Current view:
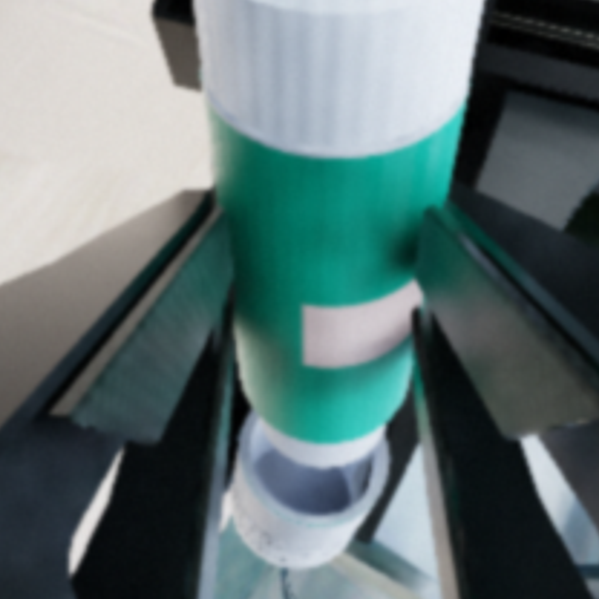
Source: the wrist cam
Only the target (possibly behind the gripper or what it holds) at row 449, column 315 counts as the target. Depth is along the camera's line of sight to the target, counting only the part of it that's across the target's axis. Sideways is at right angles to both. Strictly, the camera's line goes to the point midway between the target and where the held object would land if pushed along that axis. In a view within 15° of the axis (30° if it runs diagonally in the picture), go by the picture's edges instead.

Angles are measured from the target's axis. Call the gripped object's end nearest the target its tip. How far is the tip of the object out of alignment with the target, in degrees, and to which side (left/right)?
8 degrees, right

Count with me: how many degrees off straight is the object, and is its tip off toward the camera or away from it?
2 degrees, toward the camera.

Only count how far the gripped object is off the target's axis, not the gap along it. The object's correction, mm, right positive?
1.2 mm

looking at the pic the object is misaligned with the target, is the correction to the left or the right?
to the right

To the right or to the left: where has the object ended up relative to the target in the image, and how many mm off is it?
To the left, 1.2 mm

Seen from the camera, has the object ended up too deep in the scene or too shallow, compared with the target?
Too deep

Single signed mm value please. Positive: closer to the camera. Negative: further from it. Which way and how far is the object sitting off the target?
-2.9
